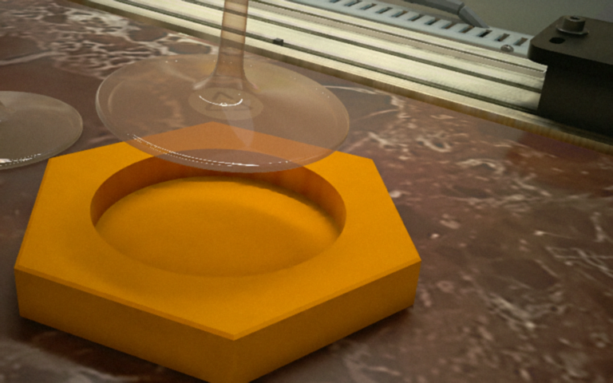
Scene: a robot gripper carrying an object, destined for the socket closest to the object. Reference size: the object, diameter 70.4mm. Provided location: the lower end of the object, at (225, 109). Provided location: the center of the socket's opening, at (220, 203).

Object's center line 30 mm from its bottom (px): (236, 5)
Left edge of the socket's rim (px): (91, 200)
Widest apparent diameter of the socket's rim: 256 px
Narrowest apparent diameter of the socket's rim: 128 px
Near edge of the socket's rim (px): (218, 277)
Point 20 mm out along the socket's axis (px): (222, 142)
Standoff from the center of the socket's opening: 29 mm
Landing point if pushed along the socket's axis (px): (222, 198)
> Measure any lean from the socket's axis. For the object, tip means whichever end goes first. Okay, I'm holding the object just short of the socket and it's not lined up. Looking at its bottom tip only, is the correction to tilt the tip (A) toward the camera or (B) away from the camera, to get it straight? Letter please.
A
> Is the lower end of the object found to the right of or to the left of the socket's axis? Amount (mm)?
Right, 1 mm
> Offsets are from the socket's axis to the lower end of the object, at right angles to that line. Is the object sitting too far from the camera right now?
Yes
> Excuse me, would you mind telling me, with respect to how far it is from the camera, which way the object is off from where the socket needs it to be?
Too far from the camera
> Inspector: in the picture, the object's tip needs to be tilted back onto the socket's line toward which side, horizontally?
Right
